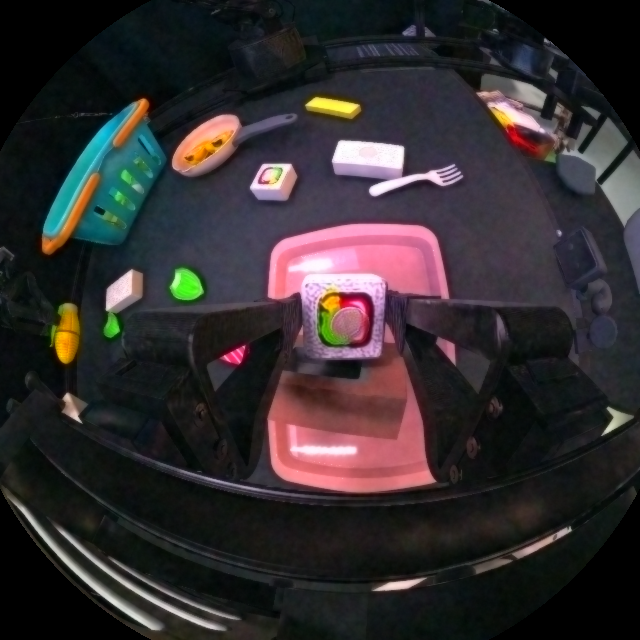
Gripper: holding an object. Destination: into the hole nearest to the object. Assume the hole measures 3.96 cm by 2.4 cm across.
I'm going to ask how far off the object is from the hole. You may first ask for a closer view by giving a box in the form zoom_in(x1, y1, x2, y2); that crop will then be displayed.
zoom_in(260, 230, 500, 470)
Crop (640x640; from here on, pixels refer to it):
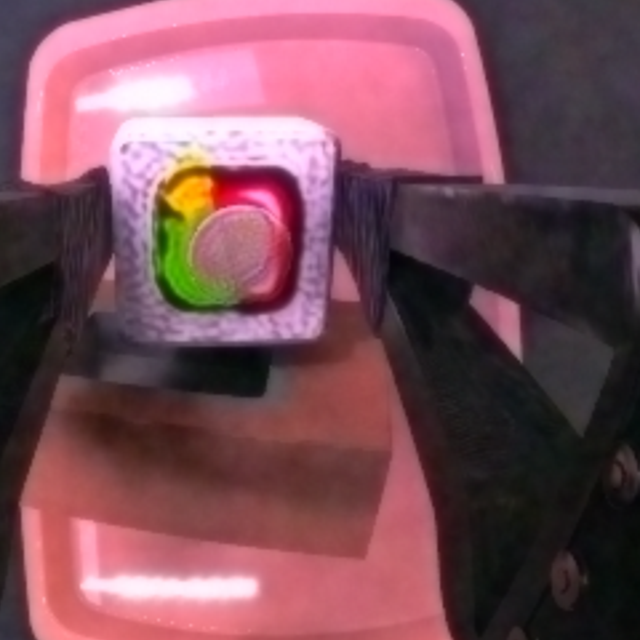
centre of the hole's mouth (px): (169, 351)
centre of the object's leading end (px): (219, 326)
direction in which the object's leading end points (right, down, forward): [0.01, 0.96, 0.27]
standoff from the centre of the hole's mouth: 6 mm
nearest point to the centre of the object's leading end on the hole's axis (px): (168, 324)
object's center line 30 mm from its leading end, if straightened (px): (221, 173)
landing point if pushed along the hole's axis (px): (218, 352)

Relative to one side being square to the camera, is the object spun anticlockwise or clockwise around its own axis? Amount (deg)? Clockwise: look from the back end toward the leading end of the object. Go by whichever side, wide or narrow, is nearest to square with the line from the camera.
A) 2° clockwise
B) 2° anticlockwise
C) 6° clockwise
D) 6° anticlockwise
D

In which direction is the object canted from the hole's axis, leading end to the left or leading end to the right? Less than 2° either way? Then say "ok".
ok

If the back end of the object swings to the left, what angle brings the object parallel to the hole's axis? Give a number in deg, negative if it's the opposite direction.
1

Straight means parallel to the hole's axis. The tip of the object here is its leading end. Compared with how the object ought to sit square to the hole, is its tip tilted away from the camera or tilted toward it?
Toward it

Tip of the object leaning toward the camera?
Yes

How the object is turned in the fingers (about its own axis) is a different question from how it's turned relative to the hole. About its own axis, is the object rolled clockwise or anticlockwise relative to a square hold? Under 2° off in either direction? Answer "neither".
anticlockwise

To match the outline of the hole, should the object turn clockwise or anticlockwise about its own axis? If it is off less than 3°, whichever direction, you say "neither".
clockwise

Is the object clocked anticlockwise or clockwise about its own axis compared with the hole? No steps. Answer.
anticlockwise

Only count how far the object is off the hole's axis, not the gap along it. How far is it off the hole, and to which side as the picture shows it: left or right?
10 mm to the right
